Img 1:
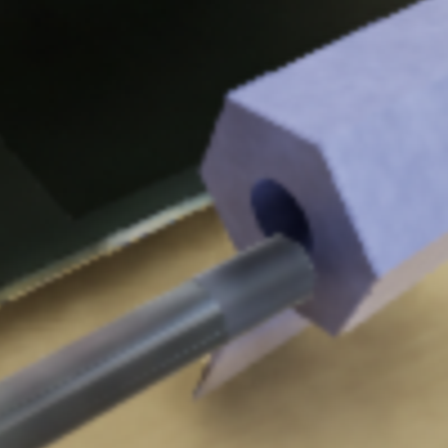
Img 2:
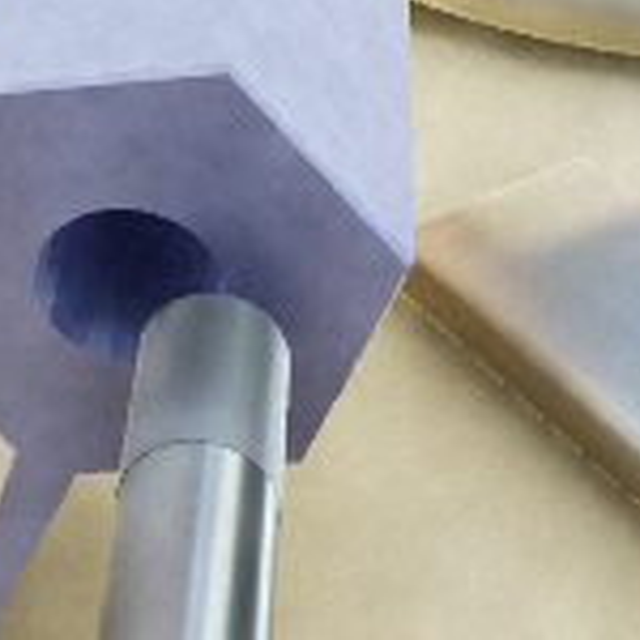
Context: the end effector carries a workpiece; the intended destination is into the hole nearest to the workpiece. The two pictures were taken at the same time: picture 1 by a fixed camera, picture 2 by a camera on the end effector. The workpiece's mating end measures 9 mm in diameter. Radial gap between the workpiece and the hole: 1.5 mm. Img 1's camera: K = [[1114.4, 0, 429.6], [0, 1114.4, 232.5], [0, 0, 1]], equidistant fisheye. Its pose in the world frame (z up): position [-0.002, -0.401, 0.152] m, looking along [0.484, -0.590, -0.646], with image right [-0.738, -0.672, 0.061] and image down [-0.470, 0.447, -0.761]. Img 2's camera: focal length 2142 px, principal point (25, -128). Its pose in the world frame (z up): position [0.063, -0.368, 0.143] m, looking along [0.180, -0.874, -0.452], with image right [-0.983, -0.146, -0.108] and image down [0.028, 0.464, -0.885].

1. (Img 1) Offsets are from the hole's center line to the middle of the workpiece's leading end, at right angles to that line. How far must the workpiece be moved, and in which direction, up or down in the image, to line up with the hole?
5.8 mm up

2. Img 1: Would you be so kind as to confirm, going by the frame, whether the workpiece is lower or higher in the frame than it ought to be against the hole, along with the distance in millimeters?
Lower, 5.8 mm

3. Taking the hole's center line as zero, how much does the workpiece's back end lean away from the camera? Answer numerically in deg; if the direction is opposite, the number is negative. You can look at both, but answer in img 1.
-5

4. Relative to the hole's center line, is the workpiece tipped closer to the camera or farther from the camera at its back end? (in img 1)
closer

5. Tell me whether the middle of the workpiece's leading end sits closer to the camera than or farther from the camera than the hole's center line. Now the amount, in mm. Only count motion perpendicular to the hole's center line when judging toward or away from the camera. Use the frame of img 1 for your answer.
closer, 1.5 mm

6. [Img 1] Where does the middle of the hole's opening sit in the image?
(281, 220)

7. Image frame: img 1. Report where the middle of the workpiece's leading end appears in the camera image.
(295, 264)

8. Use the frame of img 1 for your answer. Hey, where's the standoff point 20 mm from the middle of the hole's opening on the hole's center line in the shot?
(158, 293)

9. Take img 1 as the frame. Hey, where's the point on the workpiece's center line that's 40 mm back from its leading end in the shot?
(31, 410)

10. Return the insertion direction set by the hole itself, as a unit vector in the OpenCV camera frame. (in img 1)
[0.67, -0.45, 0.59]

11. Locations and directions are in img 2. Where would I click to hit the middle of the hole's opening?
(128, 287)

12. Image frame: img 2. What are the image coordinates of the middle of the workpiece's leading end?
(214, 347)

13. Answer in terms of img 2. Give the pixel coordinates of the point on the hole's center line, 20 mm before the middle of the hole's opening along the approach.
(90, 520)

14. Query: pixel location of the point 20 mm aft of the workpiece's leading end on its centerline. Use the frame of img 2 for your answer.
(191, 566)

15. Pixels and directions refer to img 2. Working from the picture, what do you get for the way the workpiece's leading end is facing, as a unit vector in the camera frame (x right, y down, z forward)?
[0.14, -0.38, 0.92]

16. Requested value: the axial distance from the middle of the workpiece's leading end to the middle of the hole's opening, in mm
2.4 mm

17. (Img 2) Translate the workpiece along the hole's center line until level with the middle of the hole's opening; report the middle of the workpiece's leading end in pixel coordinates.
(217, 321)

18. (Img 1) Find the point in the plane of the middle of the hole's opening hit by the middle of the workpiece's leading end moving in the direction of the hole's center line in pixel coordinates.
(309, 255)

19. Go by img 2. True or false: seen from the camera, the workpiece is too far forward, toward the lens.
False

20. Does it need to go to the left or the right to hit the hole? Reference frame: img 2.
left
